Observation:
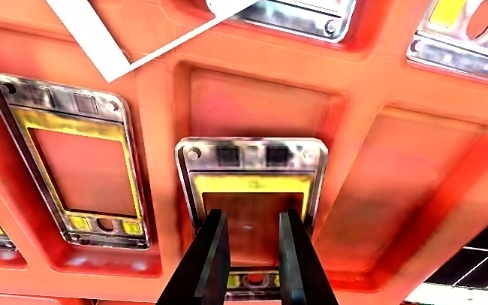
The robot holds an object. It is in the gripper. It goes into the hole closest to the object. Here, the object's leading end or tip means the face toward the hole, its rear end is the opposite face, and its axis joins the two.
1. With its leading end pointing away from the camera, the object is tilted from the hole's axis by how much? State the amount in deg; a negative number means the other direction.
0
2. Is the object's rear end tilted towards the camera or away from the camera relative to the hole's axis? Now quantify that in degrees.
0°
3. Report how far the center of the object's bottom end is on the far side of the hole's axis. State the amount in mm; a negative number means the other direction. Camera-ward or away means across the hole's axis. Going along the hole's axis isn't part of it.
0.1
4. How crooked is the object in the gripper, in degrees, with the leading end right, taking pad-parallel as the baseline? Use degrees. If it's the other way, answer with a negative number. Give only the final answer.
0
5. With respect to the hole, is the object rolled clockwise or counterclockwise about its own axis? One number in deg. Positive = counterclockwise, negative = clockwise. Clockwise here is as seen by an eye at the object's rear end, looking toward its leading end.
9
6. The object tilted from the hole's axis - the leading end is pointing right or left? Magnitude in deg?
0°
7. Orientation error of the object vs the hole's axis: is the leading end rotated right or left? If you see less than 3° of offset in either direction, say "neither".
neither
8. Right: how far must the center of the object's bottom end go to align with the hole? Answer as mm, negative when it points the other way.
-6.1
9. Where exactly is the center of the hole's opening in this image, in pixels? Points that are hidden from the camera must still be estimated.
[243, 213]
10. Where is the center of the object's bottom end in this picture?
[254, 236]
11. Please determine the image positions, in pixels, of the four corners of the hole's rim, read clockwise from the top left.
[166, 56], [351, 93], [279, 286], [183, 279]
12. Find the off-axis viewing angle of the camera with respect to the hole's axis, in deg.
43
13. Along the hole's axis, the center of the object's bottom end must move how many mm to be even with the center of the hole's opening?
14.7 mm
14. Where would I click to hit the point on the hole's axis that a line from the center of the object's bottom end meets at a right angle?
[241, 235]
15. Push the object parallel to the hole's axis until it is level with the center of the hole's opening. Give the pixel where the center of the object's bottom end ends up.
[255, 213]
